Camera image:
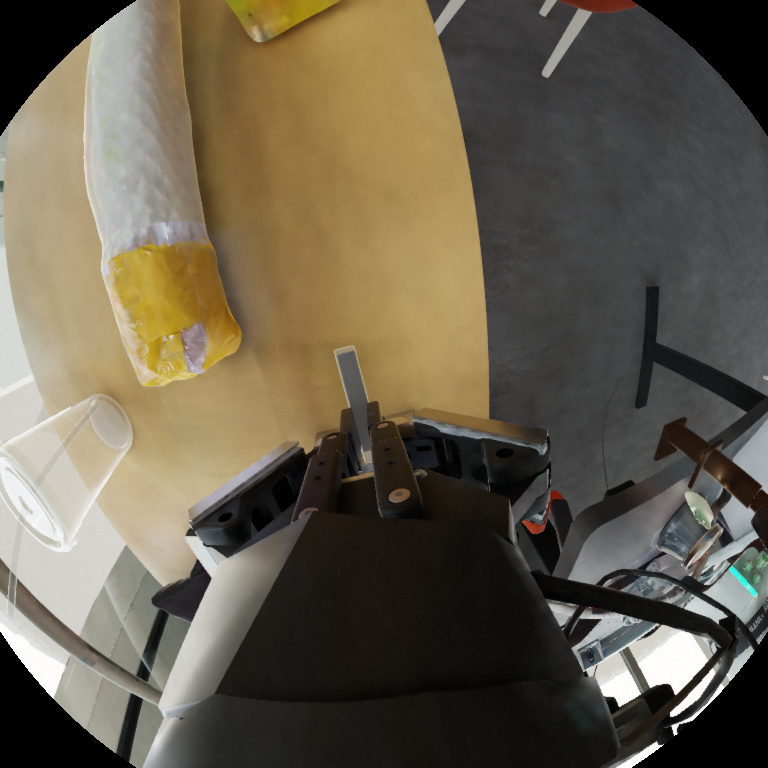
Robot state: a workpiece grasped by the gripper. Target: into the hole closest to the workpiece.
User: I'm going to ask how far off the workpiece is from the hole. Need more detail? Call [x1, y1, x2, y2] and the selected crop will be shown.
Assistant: [320, 400, 420, 500]
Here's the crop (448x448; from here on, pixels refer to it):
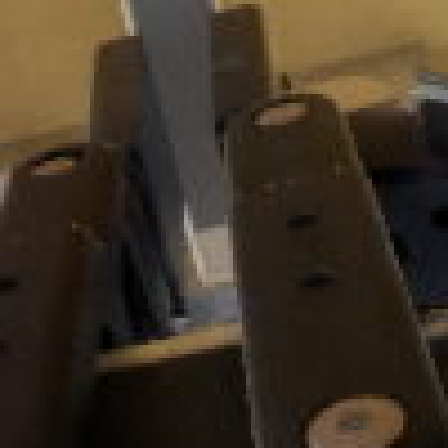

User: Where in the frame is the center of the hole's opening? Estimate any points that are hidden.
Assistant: (225, 303)

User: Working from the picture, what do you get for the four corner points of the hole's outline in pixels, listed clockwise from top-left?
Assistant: (171, 299), (276, 274), (281, 306), (172, 331)

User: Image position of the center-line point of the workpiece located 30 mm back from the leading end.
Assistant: (186, 62)

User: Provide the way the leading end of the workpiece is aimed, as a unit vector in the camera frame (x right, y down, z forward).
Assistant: [0.24, 0.96, 0.17]

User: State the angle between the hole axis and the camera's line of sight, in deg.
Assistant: 53°

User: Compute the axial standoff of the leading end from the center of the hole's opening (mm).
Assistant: 3.6 mm

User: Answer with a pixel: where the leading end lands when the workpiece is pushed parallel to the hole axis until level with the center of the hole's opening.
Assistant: (251, 292)

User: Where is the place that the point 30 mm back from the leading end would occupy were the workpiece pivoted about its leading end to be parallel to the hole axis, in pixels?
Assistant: (186, 82)

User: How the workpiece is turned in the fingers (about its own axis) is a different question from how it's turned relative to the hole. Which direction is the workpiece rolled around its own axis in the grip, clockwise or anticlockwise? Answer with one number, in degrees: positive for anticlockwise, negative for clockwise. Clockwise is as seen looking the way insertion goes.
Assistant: -1

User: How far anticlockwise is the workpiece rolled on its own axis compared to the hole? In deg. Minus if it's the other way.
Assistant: -1

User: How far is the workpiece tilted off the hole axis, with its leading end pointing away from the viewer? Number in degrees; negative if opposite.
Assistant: -13

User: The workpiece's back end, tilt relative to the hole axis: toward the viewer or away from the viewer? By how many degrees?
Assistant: Away, 13°

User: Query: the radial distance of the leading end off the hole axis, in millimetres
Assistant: 3.8 mm
